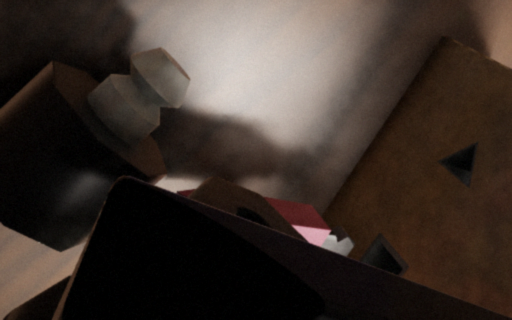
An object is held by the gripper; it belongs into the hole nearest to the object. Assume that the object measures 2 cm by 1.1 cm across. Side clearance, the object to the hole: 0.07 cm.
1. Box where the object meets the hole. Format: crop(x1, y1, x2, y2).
crop(260, 80, 500, 320)
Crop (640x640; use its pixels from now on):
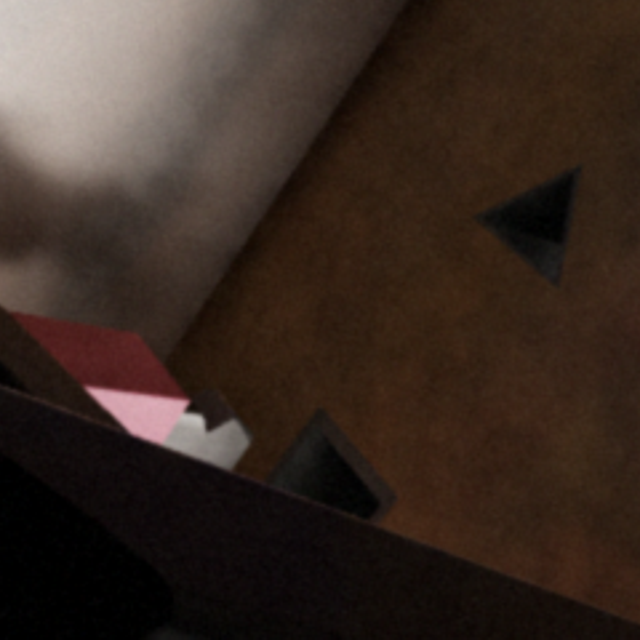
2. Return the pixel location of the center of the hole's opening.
(295, 529)
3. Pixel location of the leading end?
(224, 451)
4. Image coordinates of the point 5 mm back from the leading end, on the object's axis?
(192, 447)
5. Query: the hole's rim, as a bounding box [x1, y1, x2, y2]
[219, 425, 381, 635]
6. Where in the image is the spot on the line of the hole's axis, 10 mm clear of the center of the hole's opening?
(235, 525)
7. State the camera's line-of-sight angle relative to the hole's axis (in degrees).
41
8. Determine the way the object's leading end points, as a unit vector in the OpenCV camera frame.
[0.81, 0.19, 0.56]
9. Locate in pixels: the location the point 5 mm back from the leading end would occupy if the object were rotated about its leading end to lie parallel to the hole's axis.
(191, 447)
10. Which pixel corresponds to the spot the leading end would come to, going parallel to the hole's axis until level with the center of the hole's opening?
(299, 460)
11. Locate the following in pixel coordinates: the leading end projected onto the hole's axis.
(218, 524)
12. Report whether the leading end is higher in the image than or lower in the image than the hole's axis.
higher
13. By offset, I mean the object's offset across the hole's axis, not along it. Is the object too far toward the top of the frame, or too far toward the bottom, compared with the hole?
Too far toward the top
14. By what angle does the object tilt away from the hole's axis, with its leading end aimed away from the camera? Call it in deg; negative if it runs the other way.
1
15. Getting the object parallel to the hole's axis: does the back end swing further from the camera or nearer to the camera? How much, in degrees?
1° further
